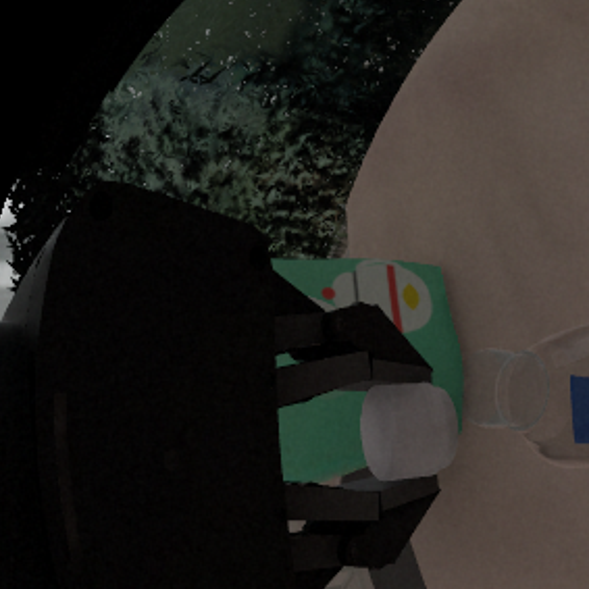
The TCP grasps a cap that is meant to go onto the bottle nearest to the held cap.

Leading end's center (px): [437, 427]
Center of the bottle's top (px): [484, 387]
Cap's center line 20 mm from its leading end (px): [387, 432]
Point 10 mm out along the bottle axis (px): [459, 385]

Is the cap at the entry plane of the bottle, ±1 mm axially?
No
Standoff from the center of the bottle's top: 7 mm
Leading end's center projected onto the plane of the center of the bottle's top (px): [454, 427]
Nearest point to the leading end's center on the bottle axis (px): [466, 385]

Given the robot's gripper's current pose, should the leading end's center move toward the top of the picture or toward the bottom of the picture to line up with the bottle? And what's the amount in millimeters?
Up, 15 mm

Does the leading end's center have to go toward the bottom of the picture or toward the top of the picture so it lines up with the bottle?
Up

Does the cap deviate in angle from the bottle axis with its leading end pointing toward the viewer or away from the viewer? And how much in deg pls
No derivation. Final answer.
Toward, 2°

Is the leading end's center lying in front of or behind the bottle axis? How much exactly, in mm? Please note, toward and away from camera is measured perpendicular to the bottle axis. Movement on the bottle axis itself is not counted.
Behind, 17 mm

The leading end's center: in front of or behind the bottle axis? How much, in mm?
Behind, 17 mm
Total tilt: 5°
